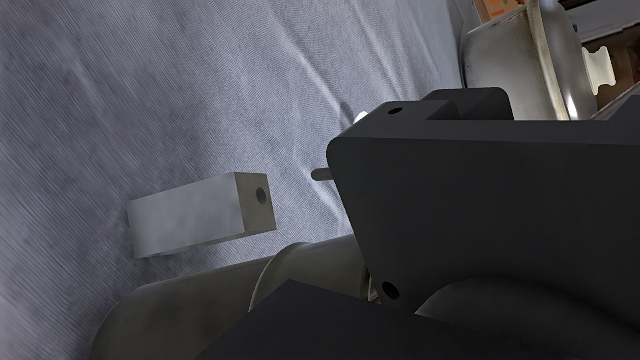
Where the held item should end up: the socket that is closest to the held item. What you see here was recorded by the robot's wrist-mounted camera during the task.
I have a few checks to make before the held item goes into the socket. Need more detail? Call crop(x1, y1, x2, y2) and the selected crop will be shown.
crop(250, 140, 350, 240)
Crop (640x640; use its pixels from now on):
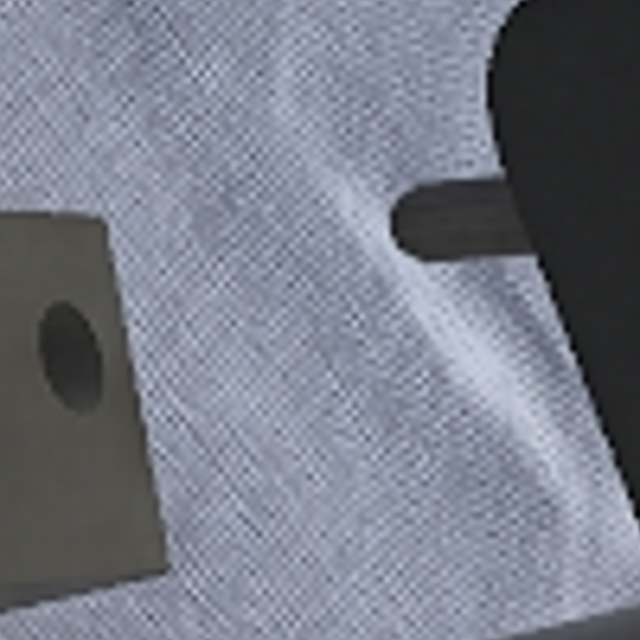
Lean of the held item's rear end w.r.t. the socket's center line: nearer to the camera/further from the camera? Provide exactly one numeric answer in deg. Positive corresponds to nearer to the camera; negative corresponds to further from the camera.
9
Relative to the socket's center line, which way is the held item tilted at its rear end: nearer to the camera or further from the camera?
nearer
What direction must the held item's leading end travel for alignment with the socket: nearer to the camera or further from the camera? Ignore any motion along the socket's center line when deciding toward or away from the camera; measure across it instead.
nearer
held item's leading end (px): (405, 225)
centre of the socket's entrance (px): (72, 358)
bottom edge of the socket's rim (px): (86, 414)
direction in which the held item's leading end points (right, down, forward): [-0.82, 0.07, 0.57]
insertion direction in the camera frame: [-0.87, 0.23, 0.44]
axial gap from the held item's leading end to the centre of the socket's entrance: 20.5 mm
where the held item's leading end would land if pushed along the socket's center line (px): (91, 309)
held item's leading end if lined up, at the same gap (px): (389, 275)
